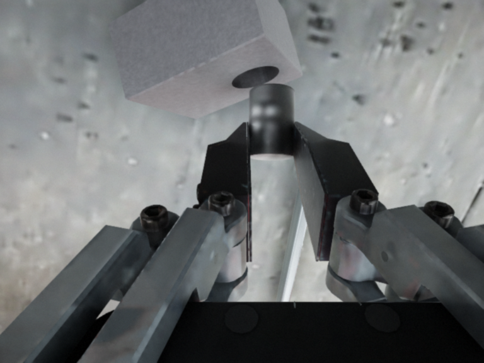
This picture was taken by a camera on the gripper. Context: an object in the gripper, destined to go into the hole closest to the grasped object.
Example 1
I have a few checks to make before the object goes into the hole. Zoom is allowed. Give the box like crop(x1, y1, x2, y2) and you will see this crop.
crop(180, 10, 350, 180)
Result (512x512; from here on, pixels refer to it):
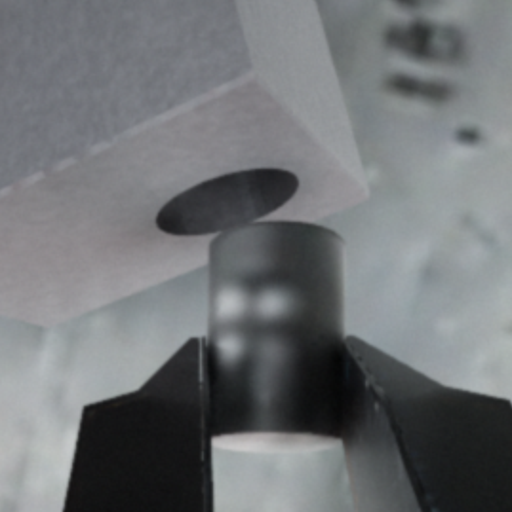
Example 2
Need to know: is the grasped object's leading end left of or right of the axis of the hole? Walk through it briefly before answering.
Leading end at (277, 243), hole at (227, 204)
Gap along the axis ≈ 7.2 mm
Pushed straight in, it lands at (262, 188)
Its miss has a component of 37.9 px right
Scale that way ≈ 8.04 px/mm
Offset = 37.9 / 8.04 = 4.7 mm
Answer: Right
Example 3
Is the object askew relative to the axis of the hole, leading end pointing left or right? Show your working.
Leading end at (277, 243)
20 mm back along its center line: (275, 402)
If it were straight, that would be at (319, 396)
The difference has a component of 44.0 px left
At about 8.25 px/mm, that's 44.0 / 8.25 = 5.3 mm
Its rear end leans asin(5.3 / 20) = 15° that way, so its leading end points right
Answer: Right
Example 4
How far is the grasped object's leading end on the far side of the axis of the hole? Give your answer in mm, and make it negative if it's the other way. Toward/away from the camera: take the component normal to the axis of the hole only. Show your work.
Leading end at (277, 243), hole at (227, 204)
Gap along the axis ≈ 7.2 mm
Pushed straight in, it lands at (262, 188)
Its miss has a component of 4.5 px towards the camera
Scale that way ≈ 2.91 px/mm
Offset = 4.5 / 2.91 = 1.5 mm
Answer: -1.5
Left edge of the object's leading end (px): (209, 245)
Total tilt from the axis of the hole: 16°
